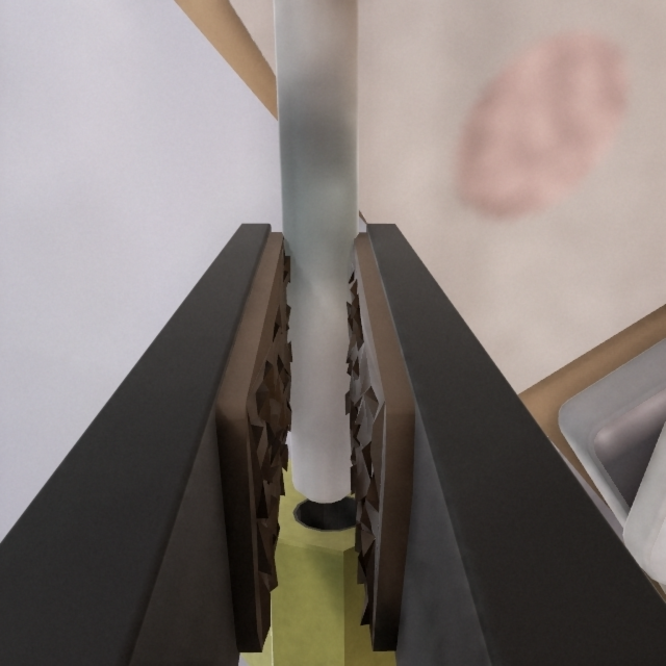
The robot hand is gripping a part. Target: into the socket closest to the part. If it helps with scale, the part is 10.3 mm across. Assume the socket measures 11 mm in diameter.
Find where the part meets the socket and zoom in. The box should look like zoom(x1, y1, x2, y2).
zoom(140, 310, 490, 660)
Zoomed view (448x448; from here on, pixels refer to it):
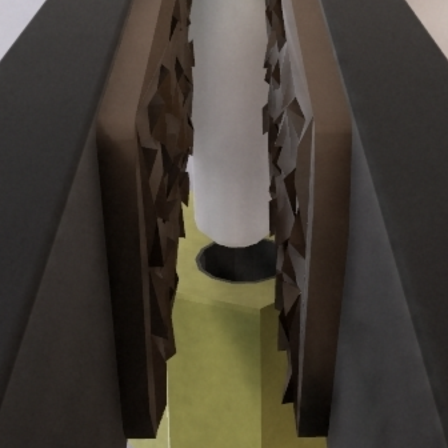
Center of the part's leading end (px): (237, 232)
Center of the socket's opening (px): (244, 258)
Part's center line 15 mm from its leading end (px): (235, 118)
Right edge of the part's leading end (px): (276, 231)
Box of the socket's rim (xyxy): [200, 237, 288, 281]
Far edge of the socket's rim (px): (243, 237)
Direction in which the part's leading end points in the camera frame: [0.01, 0.96, 0.29]
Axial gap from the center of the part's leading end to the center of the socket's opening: 3.5 mm
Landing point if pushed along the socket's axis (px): (237, 258)
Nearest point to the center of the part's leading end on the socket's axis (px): (243, 231)
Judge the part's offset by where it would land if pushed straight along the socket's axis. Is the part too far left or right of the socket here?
left
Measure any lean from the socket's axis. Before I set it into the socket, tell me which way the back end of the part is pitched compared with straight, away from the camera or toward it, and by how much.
Toward the camera by 7°
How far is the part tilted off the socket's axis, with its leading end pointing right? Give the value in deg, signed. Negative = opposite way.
0
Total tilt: 7°
